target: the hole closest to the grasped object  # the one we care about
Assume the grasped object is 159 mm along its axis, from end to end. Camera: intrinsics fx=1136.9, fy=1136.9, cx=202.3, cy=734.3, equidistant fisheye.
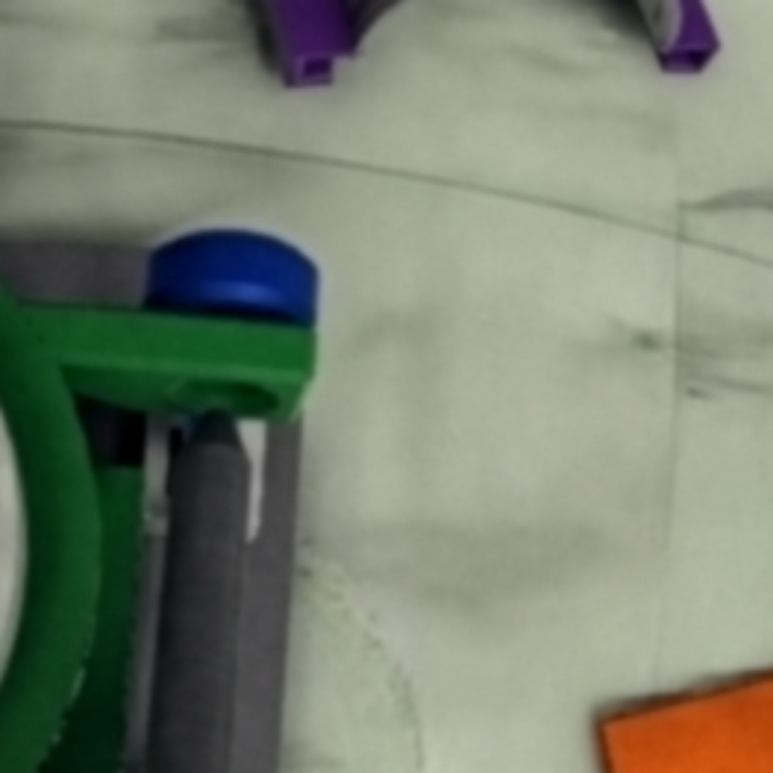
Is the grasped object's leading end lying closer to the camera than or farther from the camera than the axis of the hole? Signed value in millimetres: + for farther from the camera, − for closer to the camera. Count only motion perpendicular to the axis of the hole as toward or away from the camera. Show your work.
Leading end at (217, 414), hole at (223, 397)
Gap along the axis ≈ 3.5 mm
Pushed straight in, it lands at (219, 393)
Its miss has a component of 3.7 px closer to the camera
Scale that way ≈ 1.96 px/mm
Offset = 3.7 / 1.96 = 1.9 mm
Answer: -1.9
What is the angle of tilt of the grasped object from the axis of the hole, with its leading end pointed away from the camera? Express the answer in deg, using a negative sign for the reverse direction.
+17
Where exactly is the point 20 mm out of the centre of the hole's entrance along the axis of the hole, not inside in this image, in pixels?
(213, 520)
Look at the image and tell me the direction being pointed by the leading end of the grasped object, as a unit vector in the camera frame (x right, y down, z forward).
[0.08, -0.95, 0.31]
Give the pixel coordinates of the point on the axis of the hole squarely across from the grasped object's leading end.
(221, 418)
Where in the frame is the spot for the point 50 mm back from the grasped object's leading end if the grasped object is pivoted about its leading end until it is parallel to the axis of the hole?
(191, 738)
